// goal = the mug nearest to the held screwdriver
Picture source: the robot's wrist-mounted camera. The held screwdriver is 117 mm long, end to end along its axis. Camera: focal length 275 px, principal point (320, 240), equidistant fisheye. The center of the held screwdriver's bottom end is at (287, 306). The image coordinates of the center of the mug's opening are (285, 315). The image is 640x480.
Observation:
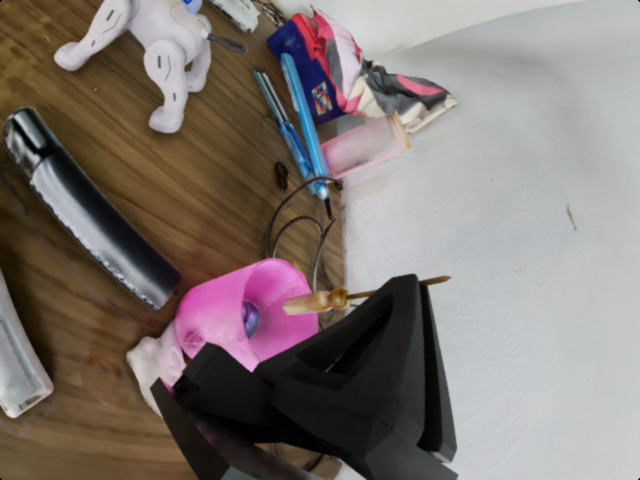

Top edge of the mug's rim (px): (275, 260)
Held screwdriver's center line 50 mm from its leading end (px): (339, 298)
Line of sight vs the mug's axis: 51 deg
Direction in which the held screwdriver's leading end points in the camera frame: [-0.67, 0.26, 0.69]
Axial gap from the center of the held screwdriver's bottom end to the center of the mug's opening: 3.1 mm
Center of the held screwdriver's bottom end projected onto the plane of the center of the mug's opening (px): (283, 307)

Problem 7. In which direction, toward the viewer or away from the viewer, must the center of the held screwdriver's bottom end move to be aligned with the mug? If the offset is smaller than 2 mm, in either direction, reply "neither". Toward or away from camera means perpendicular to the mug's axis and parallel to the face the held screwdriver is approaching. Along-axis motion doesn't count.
neither

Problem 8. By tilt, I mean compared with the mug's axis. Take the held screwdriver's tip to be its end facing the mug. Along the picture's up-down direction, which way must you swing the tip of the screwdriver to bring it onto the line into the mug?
Downward

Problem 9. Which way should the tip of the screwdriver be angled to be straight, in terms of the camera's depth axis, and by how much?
Toward the camera, 15°

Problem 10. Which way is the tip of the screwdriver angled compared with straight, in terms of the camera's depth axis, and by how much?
Away from the camera, 15°
